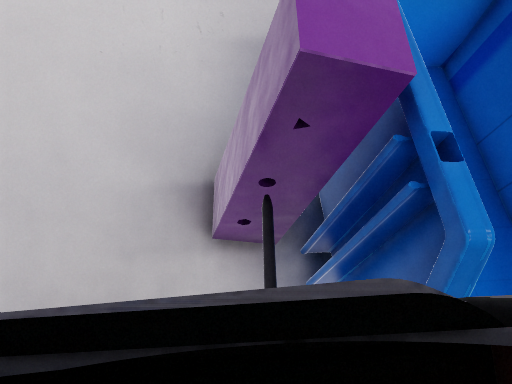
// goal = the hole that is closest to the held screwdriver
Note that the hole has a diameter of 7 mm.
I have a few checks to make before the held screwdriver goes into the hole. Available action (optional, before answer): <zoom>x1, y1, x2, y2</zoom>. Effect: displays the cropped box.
<zoom>190, 130, 350, 290</zoom>
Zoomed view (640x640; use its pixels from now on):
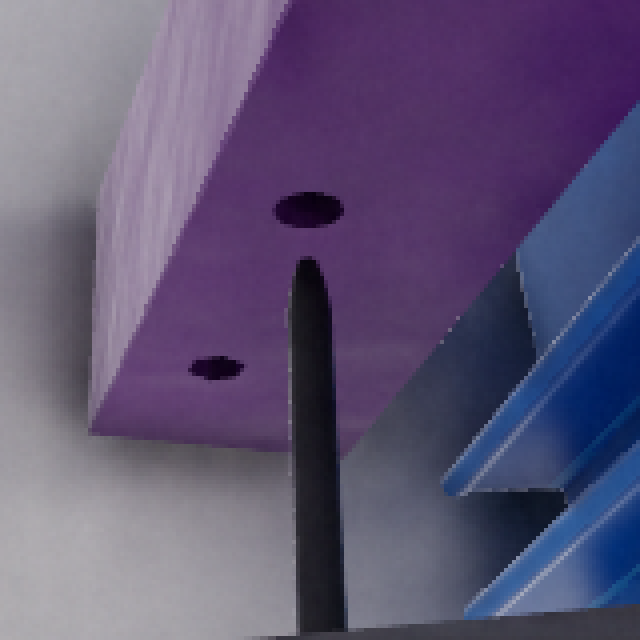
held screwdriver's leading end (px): [307, 260]
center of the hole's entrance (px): [308, 210]
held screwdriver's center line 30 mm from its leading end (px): [318, 547]
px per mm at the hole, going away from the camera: 5.1
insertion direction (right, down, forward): [-0.01, -0.87, 0.50]
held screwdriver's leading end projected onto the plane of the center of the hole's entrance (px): [304, 175]
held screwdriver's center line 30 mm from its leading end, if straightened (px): [316, 567]

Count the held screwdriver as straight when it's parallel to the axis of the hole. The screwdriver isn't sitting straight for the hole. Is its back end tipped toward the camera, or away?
Toward

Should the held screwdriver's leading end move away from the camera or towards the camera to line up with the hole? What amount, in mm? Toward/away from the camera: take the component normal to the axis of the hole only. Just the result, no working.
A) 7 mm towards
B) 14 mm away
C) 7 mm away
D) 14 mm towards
C

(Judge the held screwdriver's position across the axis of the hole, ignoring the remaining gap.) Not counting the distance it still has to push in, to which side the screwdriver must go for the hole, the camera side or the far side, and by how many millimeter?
To the far side, 7 mm.

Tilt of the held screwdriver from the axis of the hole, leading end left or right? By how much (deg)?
0 deg
